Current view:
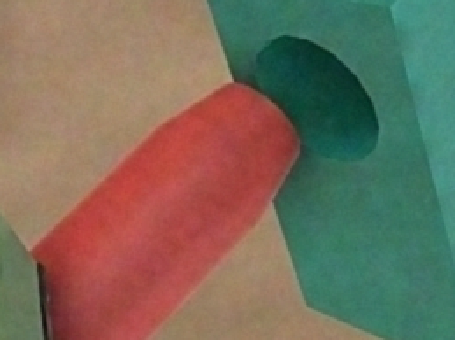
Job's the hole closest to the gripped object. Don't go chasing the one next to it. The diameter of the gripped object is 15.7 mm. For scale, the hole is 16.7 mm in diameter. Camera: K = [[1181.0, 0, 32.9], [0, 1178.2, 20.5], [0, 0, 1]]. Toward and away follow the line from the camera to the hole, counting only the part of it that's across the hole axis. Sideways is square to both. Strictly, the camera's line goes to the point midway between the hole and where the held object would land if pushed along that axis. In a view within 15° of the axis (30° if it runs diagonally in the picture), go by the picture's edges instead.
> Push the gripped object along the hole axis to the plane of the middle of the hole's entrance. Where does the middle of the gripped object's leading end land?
x=271, y=110

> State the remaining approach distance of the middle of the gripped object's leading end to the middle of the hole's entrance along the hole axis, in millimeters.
2 mm

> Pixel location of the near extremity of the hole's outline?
x=350, y=69

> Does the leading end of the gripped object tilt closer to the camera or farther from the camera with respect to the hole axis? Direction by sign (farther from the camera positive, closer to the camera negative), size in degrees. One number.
-7

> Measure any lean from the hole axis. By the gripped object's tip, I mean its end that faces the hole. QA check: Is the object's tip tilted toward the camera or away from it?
The tip is tilted 7° toward the camera.

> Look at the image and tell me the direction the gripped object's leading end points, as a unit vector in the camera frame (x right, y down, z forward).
[0.70, -0.62, 0.37]

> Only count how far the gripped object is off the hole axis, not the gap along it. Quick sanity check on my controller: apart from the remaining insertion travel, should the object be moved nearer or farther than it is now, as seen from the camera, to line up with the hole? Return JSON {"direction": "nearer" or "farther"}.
{"direction": "nearer"}

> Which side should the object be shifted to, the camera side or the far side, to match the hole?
The camera side, 8 mm.

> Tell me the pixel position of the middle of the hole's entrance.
x=314, y=99

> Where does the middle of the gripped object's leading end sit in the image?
x=259, y=121

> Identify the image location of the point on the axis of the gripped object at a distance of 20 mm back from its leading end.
x=146, y=236

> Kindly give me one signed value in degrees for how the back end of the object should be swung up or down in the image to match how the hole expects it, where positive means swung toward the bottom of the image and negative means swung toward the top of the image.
-5°

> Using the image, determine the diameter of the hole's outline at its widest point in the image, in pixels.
154

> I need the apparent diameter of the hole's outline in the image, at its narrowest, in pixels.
87

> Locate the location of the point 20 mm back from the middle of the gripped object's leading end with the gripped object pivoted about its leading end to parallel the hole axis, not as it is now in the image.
x=142, y=220
